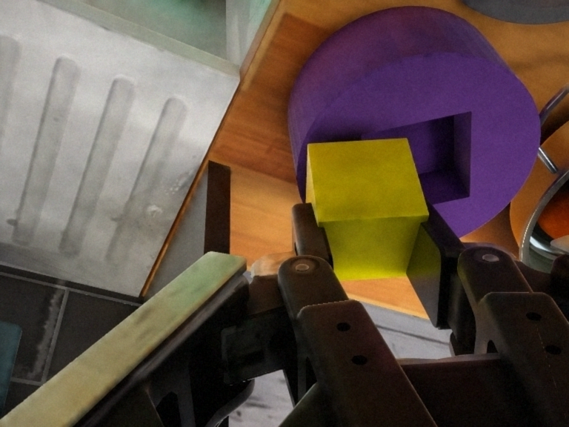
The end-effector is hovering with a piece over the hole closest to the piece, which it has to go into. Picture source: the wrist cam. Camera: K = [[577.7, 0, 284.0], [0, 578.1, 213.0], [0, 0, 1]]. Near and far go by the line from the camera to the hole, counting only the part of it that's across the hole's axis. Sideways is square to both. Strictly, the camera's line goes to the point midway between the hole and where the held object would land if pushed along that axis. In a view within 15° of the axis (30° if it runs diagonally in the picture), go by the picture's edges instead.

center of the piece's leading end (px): [353, 175]
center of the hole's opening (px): [418, 167]
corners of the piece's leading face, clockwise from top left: [307, 143], [407, 137], [393, 202], [305, 208]
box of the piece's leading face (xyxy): [305, 137, 407, 208]
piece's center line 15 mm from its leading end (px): [360, 213]
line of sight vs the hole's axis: 40.2°
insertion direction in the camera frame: [-0.08, -0.65, 0.75]
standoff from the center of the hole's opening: 3 mm
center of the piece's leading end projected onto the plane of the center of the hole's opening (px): [351, 168]
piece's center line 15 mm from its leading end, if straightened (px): [362, 206]
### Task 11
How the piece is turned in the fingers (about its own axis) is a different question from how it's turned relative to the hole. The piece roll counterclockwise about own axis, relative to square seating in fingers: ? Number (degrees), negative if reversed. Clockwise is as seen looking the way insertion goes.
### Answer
0.5
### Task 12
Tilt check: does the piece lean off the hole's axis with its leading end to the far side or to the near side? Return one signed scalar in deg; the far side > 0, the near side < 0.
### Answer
-9.8
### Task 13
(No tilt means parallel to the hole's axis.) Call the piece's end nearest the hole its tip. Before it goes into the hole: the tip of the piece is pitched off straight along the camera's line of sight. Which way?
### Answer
Toward the lens
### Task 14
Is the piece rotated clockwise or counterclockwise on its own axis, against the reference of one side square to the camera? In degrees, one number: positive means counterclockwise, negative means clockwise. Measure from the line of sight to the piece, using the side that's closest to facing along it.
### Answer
-12.3
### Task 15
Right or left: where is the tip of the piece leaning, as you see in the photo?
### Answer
right
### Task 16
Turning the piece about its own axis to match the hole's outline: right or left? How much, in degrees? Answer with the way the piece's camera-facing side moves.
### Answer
10.0° left
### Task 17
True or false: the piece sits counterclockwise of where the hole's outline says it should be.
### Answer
False.
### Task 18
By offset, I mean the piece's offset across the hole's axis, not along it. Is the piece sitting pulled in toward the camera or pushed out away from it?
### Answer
Pulled in toward the camera, 9 mm.
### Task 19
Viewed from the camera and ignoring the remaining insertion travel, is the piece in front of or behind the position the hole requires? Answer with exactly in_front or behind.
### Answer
in_front
